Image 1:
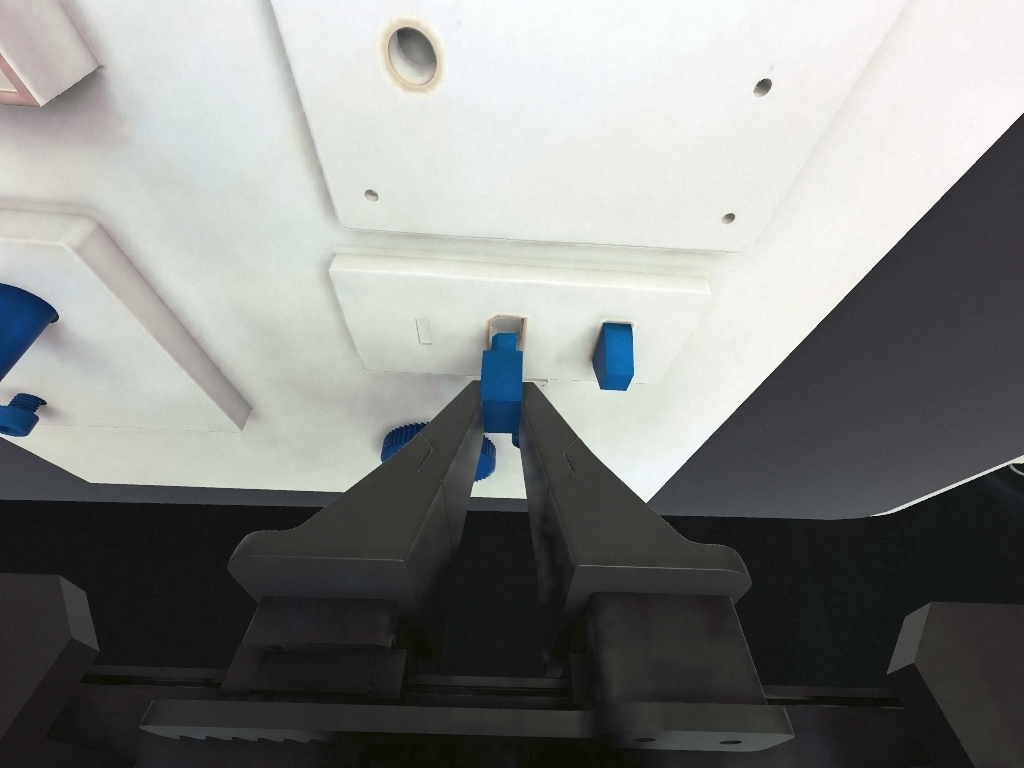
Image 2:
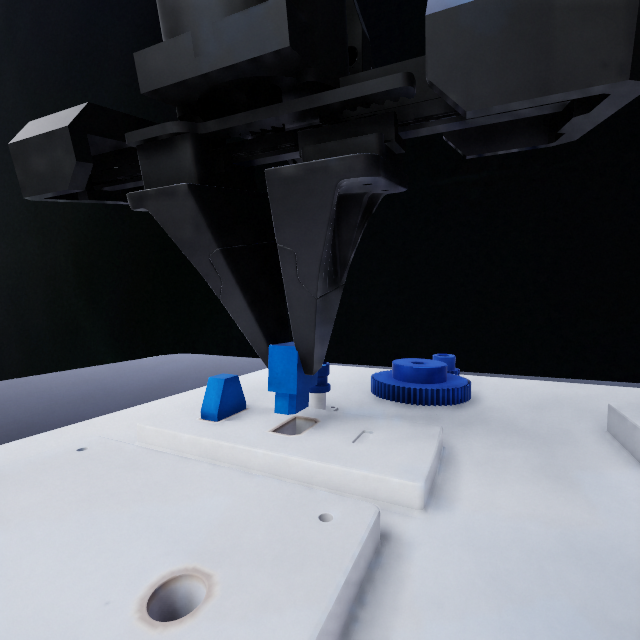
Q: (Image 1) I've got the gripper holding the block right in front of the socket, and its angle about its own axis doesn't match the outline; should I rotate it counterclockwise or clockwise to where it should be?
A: Rotate it 3° clockwise.

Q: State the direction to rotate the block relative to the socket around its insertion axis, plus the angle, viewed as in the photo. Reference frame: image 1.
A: clockwise, 3°

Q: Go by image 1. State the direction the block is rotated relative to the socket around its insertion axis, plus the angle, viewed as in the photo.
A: counterclockwise, 3°

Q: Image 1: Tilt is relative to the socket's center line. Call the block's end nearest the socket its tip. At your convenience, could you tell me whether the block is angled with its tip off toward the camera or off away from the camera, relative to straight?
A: Toward

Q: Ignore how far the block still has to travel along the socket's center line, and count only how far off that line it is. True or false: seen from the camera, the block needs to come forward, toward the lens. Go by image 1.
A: False

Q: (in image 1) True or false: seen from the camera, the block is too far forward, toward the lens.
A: True
